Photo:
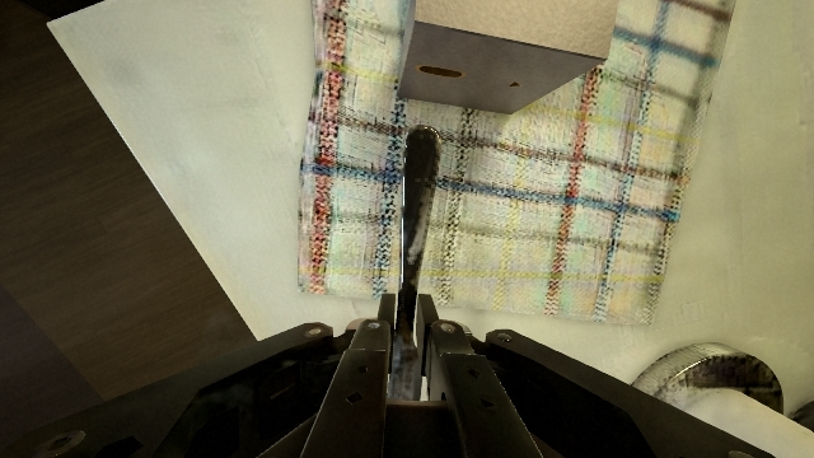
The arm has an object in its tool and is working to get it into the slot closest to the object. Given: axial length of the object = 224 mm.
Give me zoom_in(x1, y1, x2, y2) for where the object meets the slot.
zoom_in(280, 0, 570, 290)
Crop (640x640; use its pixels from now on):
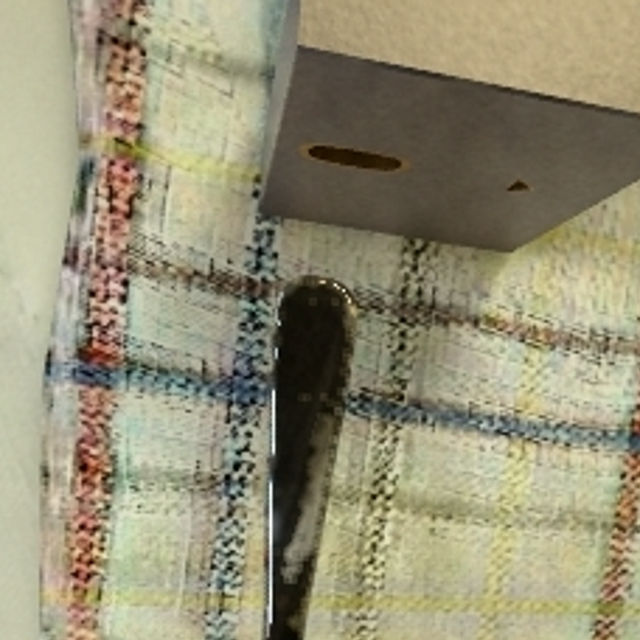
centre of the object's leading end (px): (320, 276)
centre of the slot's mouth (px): (355, 158)
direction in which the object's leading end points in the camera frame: [0.10, -0.99, -0.12]
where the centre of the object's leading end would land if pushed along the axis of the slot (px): (332, 154)
